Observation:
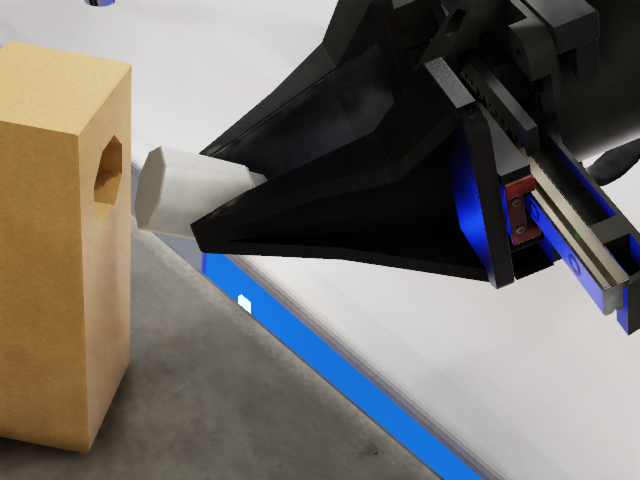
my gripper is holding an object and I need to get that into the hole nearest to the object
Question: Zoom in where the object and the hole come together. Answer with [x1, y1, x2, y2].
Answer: [60, 100, 240, 280]
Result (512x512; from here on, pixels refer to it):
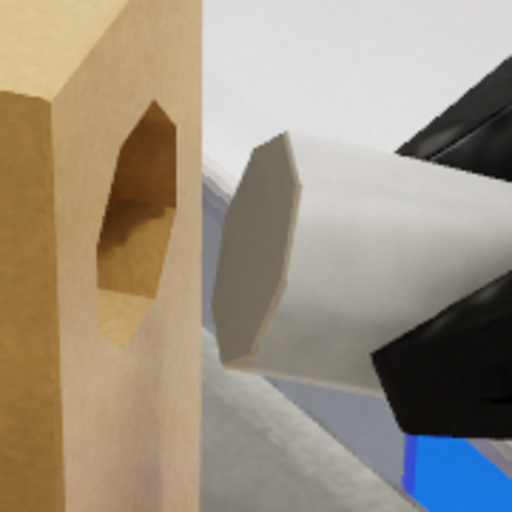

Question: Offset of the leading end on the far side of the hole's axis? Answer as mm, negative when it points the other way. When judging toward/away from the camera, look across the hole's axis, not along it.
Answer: 0

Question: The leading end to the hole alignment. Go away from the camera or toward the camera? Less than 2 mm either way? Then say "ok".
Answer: ok

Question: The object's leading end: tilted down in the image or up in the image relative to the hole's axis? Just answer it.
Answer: Up

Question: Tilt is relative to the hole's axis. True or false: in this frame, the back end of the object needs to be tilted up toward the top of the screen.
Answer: True

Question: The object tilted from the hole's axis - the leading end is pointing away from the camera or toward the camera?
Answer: Toward

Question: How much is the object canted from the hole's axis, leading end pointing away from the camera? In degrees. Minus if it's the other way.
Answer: -30

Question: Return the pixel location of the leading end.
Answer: (250, 248)

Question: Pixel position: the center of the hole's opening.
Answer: (138, 226)

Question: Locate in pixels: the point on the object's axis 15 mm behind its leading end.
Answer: (395, 279)

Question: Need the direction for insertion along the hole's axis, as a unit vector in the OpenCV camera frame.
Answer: [-0.98, -0.18, 0.02]

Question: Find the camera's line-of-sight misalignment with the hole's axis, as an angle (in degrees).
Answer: 74

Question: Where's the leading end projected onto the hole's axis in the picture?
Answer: (251, 247)

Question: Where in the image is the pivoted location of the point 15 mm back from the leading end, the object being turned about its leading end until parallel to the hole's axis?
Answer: (403, 276)

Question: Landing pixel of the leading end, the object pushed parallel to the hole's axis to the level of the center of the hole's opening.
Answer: (137, 227)
